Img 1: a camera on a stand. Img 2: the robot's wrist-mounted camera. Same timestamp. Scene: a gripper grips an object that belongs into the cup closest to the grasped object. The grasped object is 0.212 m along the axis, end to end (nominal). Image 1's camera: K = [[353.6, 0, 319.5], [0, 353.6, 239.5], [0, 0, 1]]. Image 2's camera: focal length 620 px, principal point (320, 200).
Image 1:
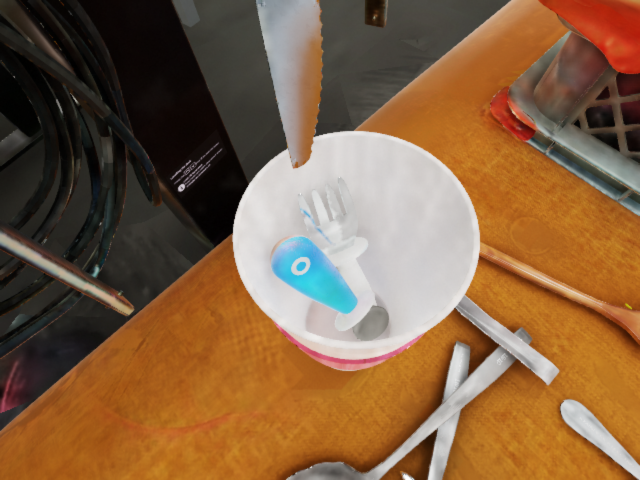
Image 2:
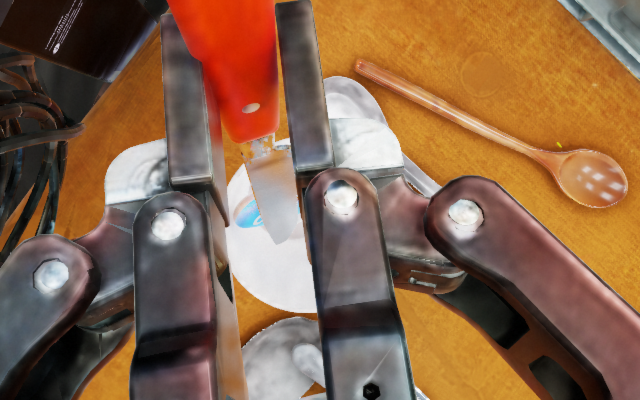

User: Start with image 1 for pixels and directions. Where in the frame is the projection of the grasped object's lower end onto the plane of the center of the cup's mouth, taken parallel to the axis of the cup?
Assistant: (311, 226)
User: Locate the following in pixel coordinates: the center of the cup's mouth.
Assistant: (353, 223)
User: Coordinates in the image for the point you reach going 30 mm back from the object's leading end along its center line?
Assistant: (283, 48)
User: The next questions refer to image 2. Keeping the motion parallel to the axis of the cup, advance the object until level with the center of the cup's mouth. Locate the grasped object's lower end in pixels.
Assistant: (278, 231)
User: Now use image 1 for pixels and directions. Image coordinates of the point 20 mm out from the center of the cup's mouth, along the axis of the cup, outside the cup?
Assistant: (354, 192)
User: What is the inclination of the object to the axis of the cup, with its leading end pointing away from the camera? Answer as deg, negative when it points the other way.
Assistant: -23.2
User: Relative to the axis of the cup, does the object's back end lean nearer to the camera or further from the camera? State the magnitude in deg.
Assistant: Further, 23.2°
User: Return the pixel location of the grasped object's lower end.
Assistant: (300, 167)
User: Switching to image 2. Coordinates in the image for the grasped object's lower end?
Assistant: (280, 243)
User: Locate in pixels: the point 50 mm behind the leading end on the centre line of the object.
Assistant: (272, 212)
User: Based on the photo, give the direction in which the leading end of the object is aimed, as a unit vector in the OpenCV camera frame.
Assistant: [0.00, 0.29, 0.96]
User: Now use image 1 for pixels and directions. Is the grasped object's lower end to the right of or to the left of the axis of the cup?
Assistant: Left
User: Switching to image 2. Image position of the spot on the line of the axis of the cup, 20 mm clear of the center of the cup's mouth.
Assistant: (312, 231)
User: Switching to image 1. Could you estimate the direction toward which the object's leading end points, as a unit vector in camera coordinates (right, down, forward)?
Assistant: [0.09, 0.76, 0.65]
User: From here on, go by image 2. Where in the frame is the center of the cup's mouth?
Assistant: (308, 225)
